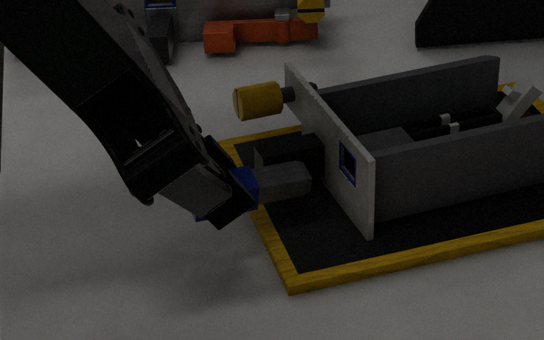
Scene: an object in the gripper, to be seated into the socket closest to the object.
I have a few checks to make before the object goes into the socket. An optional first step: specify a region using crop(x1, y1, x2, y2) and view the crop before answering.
crop(200, 70, 380, 250)
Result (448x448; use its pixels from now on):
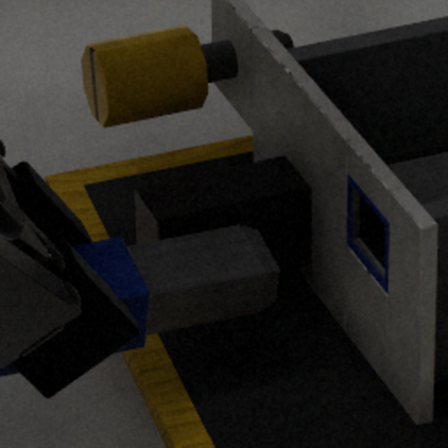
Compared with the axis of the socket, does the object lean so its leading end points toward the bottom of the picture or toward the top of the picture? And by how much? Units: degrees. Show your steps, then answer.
Leading end at [267, 264]
20 mm back along its center line: [151, 288]
If it were straight, that would be at [150, 291]
The difference has a component of 2.9 px toward the top of the picture
At about 6.26 px/mm, that's 2.9 / 6.26 = 0.5 mm
Its rear end leans asin(0.5 / 20) = 1° that way, so its leading end points toward the bottom of the picture
Final answer: down, 1 degree
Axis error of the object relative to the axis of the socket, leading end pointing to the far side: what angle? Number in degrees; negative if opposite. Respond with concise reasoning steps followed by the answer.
Leading end at [267, 264]
20 mm back along its center line: [151, 288]
If it were straight, that would be at [150, 291]
The difference has a component of 0.8 px to the near side
At about 1.7 px/mm, that's 0.8 / 1.7 = 0.5 mm
Its rear end leans asin(0.5 / 20) = 1° that way, so its leading end points to the far side
Final answer: 1
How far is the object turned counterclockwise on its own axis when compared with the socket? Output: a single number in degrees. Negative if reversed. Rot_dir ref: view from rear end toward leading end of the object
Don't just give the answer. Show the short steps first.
Across its leading end, its midline runs from [254, 242] to [279, 287]
Matched to the socket, that would run from [254, 248] to [280, 281]
So it's rolled about 12° clockwise
Final answer: -12
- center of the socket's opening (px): [366, 233]
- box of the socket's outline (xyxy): [350, 186, 384, 281]
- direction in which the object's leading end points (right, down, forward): [0.93, -0.18, 0.31]
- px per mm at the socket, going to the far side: 2.1
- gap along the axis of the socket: 17.5 mm
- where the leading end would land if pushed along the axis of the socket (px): [366, 242]
